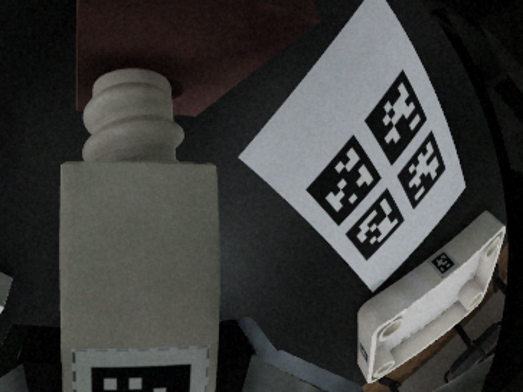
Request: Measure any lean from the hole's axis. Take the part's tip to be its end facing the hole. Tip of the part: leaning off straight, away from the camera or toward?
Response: Away
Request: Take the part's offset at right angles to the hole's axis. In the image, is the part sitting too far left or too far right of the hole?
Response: Left
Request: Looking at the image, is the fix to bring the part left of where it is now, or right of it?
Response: The fix is to bring it right.
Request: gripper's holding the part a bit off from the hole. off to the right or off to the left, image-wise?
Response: to the left
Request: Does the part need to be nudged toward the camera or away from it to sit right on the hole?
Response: Away from it
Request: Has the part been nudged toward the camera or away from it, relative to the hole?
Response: Toward it
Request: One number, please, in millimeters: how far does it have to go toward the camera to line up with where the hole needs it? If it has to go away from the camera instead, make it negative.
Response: -12 mm
